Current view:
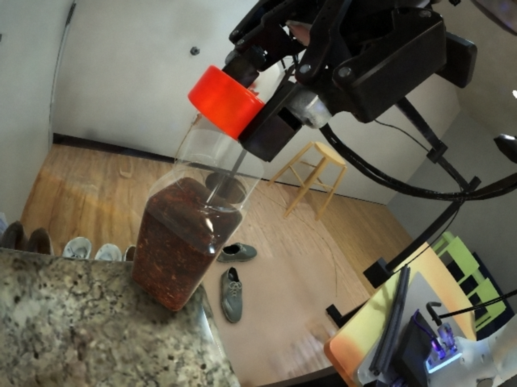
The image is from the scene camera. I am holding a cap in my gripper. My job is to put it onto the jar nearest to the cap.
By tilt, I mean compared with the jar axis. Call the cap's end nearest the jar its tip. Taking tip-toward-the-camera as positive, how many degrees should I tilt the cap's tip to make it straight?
-9 degrees
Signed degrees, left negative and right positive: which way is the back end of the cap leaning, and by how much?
+10°
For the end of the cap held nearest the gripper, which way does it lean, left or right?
right
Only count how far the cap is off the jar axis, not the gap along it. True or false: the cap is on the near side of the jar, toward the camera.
False
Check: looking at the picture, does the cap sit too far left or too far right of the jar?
Too far left
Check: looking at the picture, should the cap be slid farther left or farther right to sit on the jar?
Farther right
